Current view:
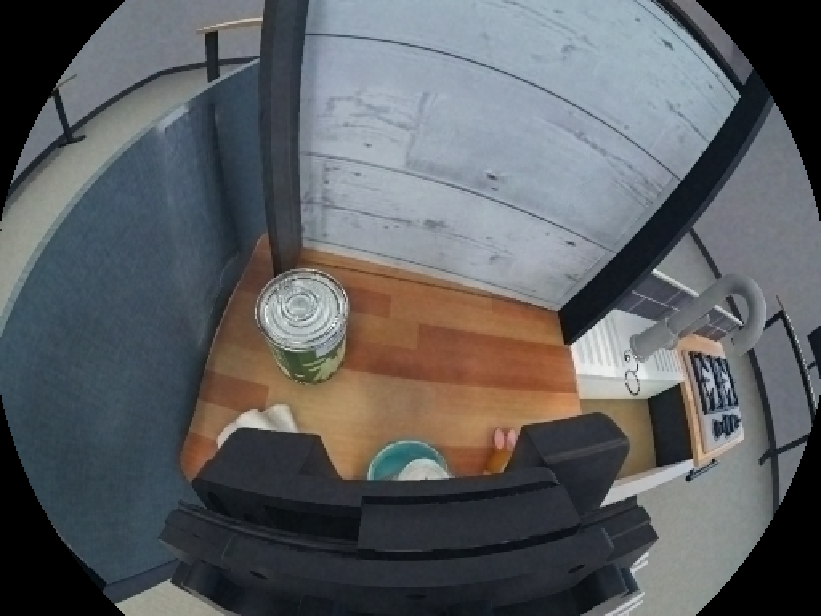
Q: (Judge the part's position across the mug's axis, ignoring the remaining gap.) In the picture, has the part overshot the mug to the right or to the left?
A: It has overshot to the right.
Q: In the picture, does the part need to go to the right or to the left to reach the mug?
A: It needs to go to the left.
